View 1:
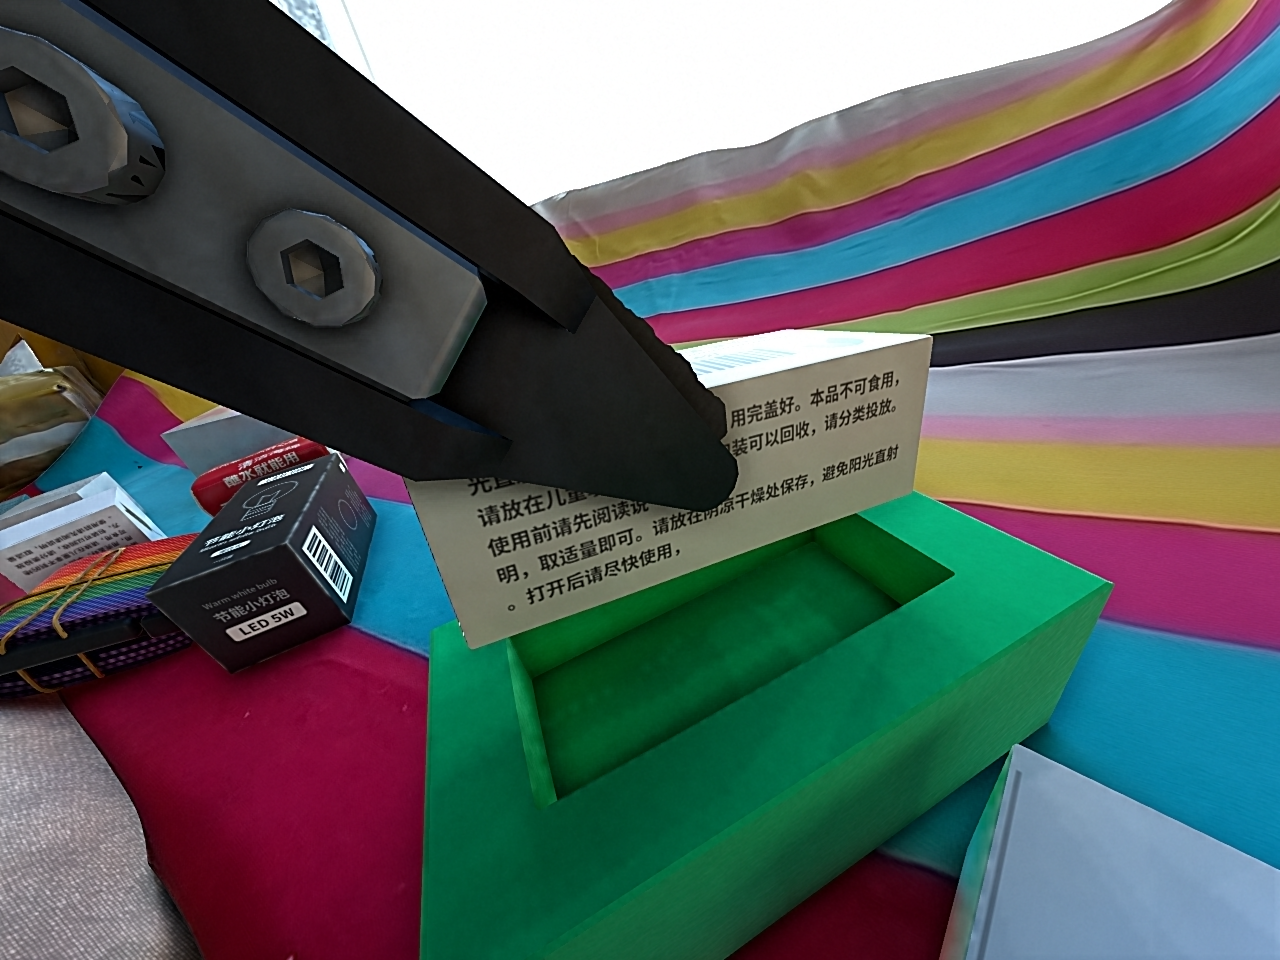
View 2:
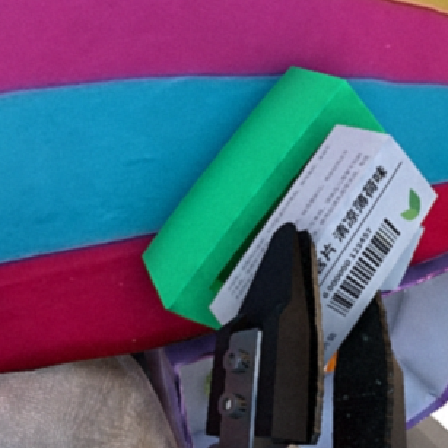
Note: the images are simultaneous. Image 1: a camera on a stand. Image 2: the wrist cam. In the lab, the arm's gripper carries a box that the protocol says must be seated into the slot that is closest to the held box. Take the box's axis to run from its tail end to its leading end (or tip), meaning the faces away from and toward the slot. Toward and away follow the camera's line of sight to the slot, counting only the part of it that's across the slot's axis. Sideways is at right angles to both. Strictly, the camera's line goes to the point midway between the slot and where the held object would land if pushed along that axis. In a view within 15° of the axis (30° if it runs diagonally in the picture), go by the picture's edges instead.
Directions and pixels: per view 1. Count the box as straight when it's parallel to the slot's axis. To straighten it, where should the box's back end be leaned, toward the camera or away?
It should be leaned toward the camera.
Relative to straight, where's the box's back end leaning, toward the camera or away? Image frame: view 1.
It's leaning away from the camera.
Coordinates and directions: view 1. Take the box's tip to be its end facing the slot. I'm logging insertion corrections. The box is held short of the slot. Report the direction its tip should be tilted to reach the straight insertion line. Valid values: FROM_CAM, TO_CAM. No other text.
FROM_CAM
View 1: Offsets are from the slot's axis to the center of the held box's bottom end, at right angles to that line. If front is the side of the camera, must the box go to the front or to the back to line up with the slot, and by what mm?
To the front, 8.0 mm.
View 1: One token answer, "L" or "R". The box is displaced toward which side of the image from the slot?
L
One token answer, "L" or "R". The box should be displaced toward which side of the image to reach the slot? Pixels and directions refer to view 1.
R
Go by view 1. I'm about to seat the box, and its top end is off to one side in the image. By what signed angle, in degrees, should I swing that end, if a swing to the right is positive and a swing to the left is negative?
-4°
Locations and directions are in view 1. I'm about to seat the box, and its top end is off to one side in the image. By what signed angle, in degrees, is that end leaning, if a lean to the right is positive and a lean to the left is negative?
4°
